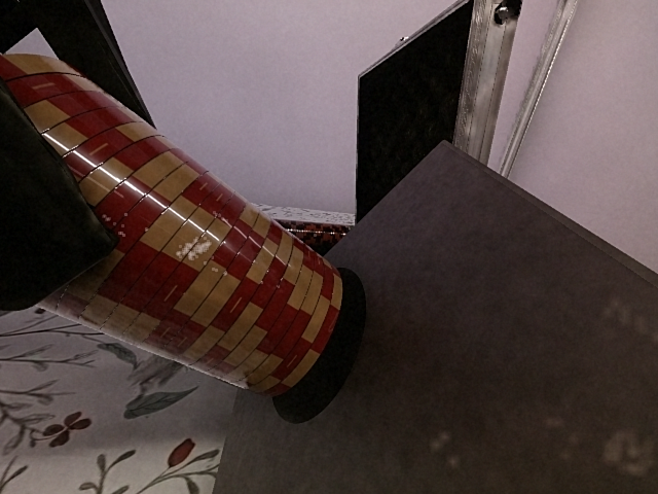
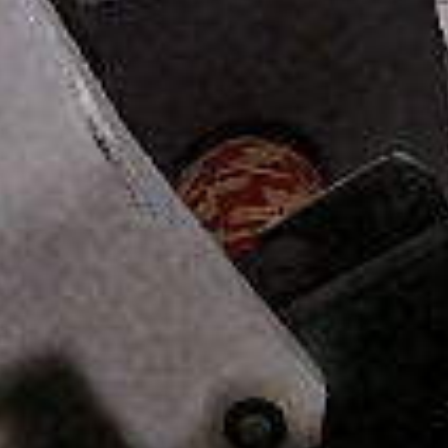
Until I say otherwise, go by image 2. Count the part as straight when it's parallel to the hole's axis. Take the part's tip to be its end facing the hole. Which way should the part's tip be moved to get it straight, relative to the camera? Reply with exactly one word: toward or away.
toward
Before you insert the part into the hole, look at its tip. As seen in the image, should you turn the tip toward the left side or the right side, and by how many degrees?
The left side, 2 degrees
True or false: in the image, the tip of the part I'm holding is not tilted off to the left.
True
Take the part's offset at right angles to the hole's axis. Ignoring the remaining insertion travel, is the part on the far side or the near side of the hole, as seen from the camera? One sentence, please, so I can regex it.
It is on the near side.
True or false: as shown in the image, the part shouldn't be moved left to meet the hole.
True
